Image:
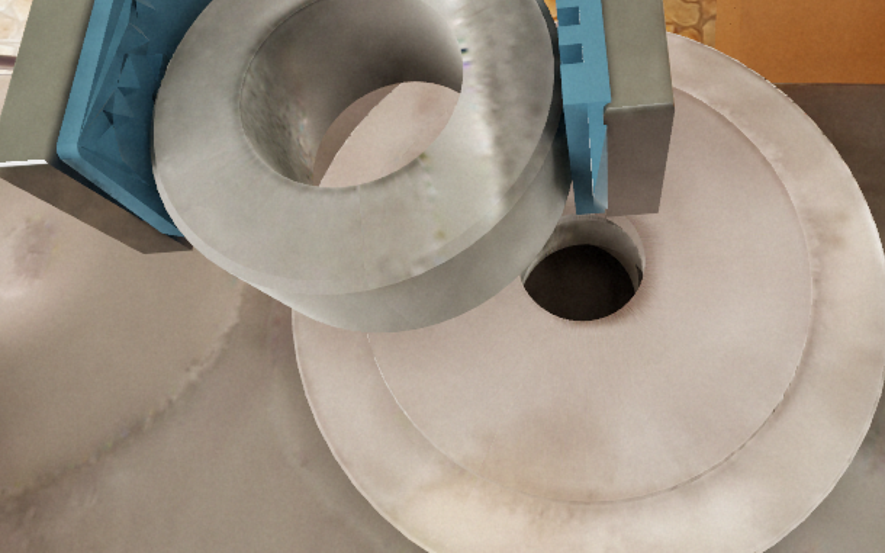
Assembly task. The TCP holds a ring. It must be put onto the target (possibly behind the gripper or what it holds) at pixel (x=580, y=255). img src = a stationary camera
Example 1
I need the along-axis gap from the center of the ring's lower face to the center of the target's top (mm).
42.0 mm
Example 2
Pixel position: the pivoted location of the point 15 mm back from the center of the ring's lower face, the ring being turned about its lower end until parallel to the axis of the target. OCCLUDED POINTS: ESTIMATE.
(364, 96)
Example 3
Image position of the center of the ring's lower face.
(402, 161)
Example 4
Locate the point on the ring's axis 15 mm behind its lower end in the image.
(361, 97)
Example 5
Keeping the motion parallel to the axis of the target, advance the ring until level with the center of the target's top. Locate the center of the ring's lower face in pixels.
(464, 266)
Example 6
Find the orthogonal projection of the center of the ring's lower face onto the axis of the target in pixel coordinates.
(570, 145)
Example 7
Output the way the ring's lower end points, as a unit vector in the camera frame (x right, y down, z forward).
[0.10, 0.39, 0.92]
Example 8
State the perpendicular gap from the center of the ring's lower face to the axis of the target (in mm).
20.9 mm
